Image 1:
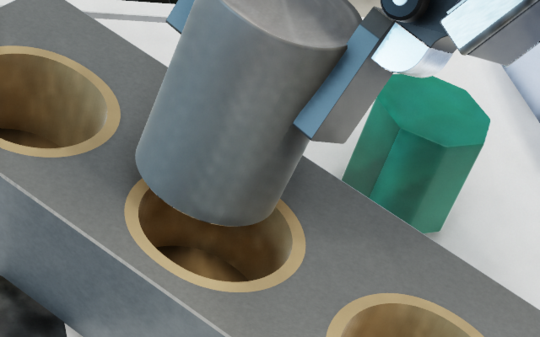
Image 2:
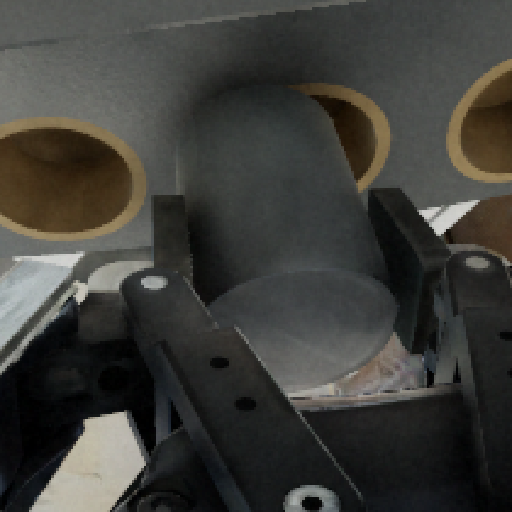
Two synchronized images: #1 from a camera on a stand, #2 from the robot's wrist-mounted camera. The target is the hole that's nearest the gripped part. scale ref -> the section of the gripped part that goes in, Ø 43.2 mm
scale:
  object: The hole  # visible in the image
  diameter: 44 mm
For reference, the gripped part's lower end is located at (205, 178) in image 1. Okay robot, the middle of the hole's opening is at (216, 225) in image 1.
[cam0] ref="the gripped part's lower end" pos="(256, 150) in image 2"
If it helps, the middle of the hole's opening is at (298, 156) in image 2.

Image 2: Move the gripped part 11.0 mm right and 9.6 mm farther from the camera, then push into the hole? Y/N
No. Swing the gripped part's rear end 3 degrees left and 6 degrees farther from the camera, pivoting on its leading end. Then make that move, and guide it straight in.
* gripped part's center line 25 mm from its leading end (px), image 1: (237, 109)
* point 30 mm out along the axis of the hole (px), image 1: (245, 144)
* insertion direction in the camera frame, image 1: [-0.28, 0.75, 0.60]
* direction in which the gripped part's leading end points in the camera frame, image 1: [-0.37, 0.76, 0.53]
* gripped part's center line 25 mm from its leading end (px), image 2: (269, 215)
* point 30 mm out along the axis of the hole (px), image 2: (315, 241)
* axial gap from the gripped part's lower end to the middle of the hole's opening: 4.6 mm
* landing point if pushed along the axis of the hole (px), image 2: (254, 138)
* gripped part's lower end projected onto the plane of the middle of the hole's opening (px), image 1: (201, 190)
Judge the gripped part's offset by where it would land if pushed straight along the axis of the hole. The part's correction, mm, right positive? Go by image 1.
7.2 mm
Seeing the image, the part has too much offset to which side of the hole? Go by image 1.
The left
